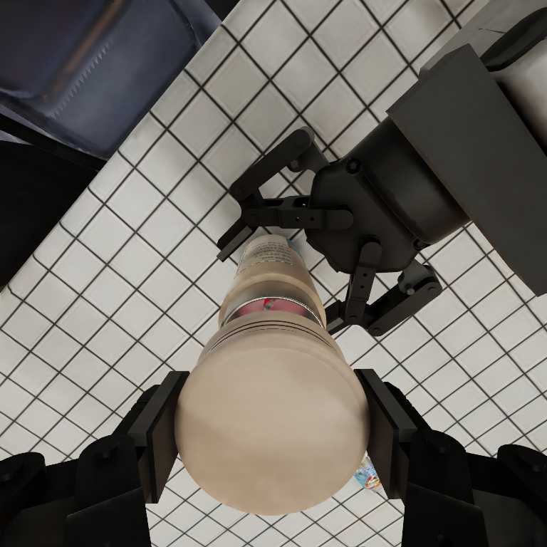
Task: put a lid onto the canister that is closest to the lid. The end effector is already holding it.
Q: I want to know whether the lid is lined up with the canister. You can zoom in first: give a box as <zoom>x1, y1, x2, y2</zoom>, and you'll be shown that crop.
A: <zoom>120, 210, 380, 470</zoom>
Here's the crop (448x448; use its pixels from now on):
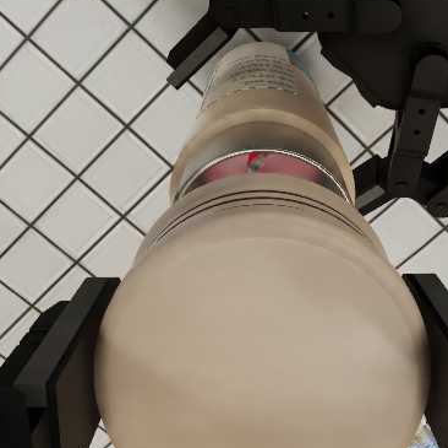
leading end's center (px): [261, 300]
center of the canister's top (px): [262, 237]
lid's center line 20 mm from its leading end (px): [262, 350]
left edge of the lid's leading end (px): [128, 302]
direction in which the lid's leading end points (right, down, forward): [-0.02, -0.15, 0.99]
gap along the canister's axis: 28.9 mm
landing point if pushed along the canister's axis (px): [261, 239]
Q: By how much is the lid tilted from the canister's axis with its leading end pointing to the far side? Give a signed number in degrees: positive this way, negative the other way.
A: 8
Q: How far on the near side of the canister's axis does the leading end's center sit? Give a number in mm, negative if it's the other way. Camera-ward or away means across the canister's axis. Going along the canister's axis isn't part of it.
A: -0.7
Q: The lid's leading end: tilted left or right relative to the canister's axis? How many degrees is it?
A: 0°
